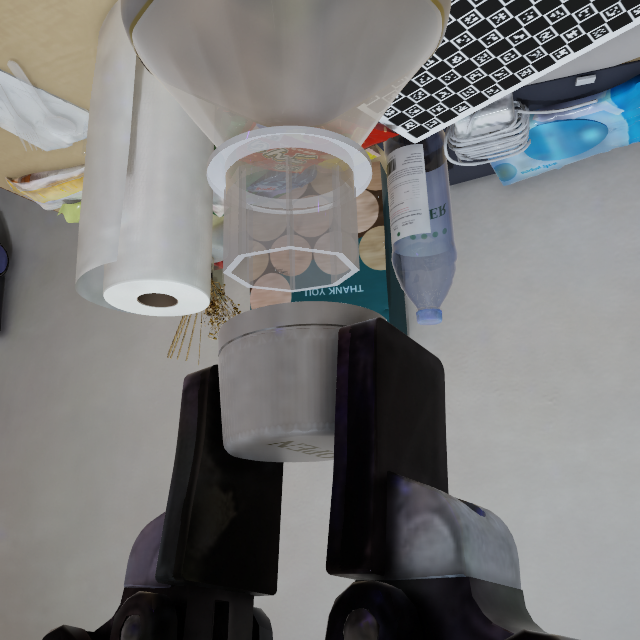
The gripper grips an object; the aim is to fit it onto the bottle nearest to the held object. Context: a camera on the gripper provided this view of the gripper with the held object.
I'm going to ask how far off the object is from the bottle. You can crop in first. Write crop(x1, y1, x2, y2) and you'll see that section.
crop(170, 180, 470, 480)
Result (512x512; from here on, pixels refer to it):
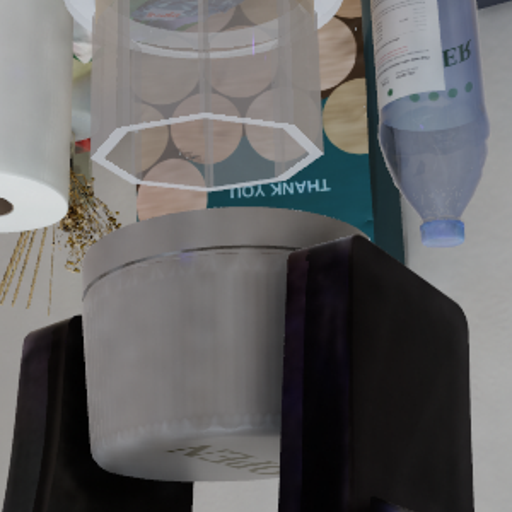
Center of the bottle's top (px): [207, 155]
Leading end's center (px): [229, 261]
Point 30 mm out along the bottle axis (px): [212, 427]
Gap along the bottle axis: 12.8 mm
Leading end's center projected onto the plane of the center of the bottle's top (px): [226, 148]
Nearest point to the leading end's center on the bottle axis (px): [209, 266]
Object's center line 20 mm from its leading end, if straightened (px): [233, 451]
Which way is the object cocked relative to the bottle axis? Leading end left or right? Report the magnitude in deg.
Left, 1°
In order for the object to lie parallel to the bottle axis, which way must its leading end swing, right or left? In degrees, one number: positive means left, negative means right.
-1
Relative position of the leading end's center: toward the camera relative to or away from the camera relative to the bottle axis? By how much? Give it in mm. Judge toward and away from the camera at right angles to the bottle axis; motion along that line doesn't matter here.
Toward, 2.3 mm
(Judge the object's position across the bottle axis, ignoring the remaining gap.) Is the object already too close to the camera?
Yes
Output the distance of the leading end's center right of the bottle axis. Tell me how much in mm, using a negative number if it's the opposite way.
+2.1
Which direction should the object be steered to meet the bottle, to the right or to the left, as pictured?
It should be steered to the left.
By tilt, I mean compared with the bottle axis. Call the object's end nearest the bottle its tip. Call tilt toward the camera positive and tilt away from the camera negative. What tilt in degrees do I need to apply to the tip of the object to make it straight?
+5°
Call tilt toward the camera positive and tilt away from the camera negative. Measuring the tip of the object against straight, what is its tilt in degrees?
-5°
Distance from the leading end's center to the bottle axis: 3.1 mm
